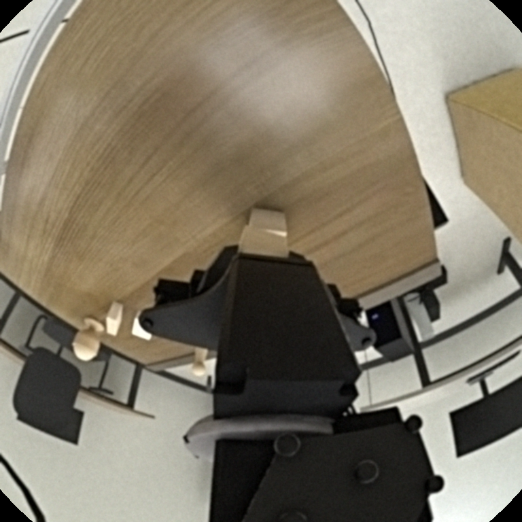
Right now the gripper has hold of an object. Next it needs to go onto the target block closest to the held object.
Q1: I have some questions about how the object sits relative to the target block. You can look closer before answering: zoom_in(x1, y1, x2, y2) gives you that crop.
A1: zoom_in(200, 150, 330, 280)
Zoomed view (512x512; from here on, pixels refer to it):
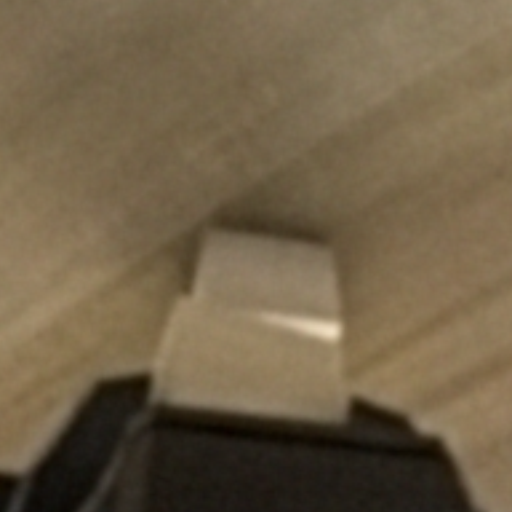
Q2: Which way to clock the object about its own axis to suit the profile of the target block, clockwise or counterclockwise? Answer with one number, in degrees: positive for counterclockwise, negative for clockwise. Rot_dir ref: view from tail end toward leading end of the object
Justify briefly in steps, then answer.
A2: Across its leading end, its midline runs from [156, 356] to [309, 398]
Matched to the target block, that would run from [154, 366] to [313, 389]
So it's rolled about 9° clockwise
So: 9
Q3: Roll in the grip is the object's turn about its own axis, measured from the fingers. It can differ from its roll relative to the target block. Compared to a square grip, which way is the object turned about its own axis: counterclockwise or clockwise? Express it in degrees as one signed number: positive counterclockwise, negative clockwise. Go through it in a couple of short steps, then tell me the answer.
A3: Across its leading end, its midline runs from [156, 356] to [309, 398]
Square in the fingers, that would run from [154, 368] to [314, 387]
So it's rolled about 11° clockwise
So: -11
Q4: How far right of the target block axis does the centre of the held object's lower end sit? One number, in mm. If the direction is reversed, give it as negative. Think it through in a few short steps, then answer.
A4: Leading end at [234, 377], target block at [258, 369]
Gap along the axis ≈ 21.9 mm
Pushed straight on, it lands at [236, 301]
Its miss has a component of 22.4 px left
Scale that way ≈ 5.1 px/mm
Offset = 22.4 / 5.1 = 4.4 mm
So: -4.4
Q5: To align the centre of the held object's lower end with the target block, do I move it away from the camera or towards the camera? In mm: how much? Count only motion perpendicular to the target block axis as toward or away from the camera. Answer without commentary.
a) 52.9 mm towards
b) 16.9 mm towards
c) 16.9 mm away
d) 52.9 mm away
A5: c
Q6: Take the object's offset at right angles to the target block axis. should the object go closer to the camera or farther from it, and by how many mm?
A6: farther from the camera, 16.9 mm
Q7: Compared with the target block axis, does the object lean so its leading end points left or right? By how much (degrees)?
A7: Right, 1°
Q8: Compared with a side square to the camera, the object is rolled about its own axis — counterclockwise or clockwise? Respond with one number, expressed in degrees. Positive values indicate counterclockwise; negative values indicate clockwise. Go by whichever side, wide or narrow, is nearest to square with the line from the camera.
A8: -17
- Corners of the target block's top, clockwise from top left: [198, 304], [342, 325], [311, 427], [180, 410]
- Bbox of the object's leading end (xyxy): [136, 293, 340, 451]
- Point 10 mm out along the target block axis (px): [258, 403]
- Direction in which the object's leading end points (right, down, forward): [0.02, -0.69, 0.72]
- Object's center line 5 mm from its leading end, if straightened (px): [234, 397]
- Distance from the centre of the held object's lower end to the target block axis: 17.5 mm
